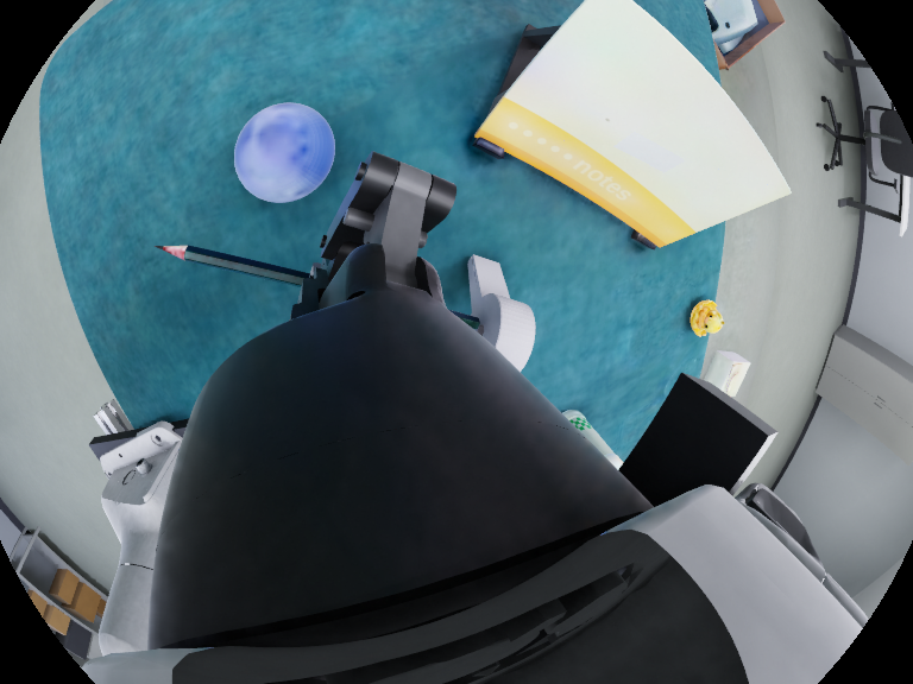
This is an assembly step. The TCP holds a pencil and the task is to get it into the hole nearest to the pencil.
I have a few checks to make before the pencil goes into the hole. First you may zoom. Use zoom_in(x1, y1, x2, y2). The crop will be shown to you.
zoom_in(400, 250, 520, 370)
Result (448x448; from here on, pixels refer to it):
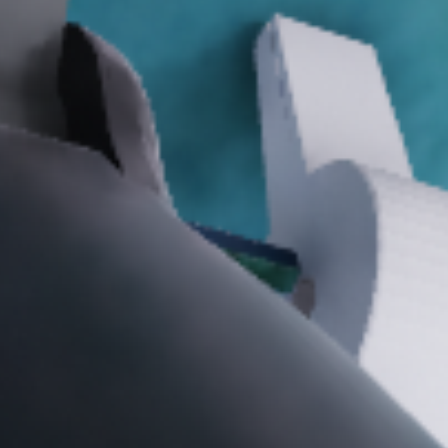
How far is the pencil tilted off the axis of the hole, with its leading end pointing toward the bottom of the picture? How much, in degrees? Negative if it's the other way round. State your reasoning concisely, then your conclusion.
Leading end at (287, 273)
10 mm back along its center line: (238, 261)
If it were straight, that would be at (234, 260)
The difference has a component of 0.0 px toward the top of the picture
At about 5.95 px/mm, that's 0.0 / 5.95 = 0.0 mm
Its tail end leans asin(0.0 / 10) = 0° that way
=> 0
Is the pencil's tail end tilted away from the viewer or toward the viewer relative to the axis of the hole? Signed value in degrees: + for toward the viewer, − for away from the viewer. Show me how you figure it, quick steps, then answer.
If it were straight, the pencil would be seen about 67° from end-on
It's seen about 57° from end-on
Its tail end leans 67 - 57 = 10° toward the viewer, so its leading end points away from the viewer
=> 10
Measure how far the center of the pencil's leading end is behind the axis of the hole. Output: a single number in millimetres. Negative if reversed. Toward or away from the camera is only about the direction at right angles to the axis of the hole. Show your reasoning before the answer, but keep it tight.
Leading end at (287, 273), hole at (301, 306)
Gap along the axis ≈ 3.0 mm
Pushed straight in, it lands at (302, 278)
Its miss has a component of 6.0 px away from the viewer
Scale that way ≈ 2.38 px/mm
Offset = 6.0 / 2.38 = 2.5 mm
=> 2.5
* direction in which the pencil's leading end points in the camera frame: [0.84, 0.19, 0.50]
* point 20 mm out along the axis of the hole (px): (194, 278)
